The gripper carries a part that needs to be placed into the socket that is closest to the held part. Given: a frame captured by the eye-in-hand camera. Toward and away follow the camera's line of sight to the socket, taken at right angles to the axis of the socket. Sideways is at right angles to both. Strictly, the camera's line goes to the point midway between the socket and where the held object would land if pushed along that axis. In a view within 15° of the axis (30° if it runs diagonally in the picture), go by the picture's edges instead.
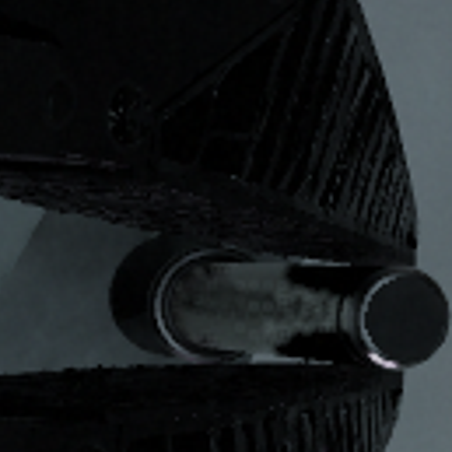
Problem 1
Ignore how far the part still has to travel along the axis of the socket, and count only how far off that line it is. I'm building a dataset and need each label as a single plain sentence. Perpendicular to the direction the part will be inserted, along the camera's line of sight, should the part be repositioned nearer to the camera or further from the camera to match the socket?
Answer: It should be repositioned nearer to the camera.
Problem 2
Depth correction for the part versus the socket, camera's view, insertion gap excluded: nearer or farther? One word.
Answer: nearer
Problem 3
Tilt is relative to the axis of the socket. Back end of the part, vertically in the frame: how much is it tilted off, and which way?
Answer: 6°, up
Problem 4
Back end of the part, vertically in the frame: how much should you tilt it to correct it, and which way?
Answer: 6°, down
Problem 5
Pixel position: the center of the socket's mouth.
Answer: (177, 294)
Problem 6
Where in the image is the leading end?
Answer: (209, 304)
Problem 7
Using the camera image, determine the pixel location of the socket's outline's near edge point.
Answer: (116, 268)
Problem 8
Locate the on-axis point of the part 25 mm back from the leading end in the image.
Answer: (283, 310)
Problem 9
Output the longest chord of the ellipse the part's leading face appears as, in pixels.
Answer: 124
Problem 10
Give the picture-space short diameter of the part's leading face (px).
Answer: 117
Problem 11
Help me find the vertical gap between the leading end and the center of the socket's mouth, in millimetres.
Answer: 1.8
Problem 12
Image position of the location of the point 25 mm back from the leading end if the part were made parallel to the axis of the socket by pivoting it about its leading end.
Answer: (278, 333)
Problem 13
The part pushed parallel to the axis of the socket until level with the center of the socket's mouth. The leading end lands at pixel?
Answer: (204, 302)
